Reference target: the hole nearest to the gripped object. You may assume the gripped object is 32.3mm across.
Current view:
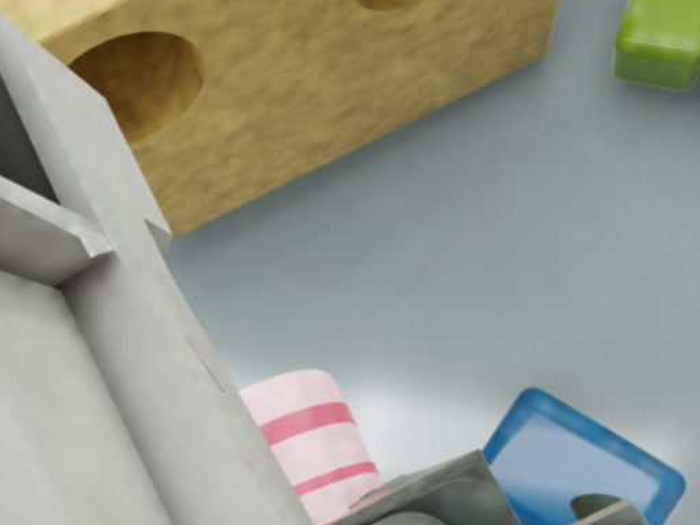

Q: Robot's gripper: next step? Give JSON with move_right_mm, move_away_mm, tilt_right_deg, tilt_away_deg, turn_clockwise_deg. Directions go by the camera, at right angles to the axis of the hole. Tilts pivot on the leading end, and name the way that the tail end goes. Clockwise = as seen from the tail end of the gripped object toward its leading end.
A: {"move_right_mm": 1.7, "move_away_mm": -1.7, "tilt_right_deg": 1, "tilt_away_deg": 1, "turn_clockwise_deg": 0}
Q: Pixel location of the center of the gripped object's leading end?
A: [260, 401]
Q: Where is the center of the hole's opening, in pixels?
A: [127, 93]
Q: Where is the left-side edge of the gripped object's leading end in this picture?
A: [191, 431]
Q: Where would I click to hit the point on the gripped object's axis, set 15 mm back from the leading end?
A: [288, 466]
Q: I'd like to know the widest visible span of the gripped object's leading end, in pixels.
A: 149
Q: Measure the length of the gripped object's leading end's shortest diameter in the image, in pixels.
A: 39
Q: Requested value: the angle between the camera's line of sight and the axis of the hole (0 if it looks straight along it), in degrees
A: 54.7
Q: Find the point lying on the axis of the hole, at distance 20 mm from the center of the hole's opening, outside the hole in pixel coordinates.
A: [160, 164]
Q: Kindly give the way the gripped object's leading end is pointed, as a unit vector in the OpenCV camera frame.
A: [-0.40, -0.88, 0.26]
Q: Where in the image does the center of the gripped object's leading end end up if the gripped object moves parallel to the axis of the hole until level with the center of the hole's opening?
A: [122, 100]
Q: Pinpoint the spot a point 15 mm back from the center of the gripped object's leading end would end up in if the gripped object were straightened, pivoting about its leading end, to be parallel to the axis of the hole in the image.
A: [289, 466]
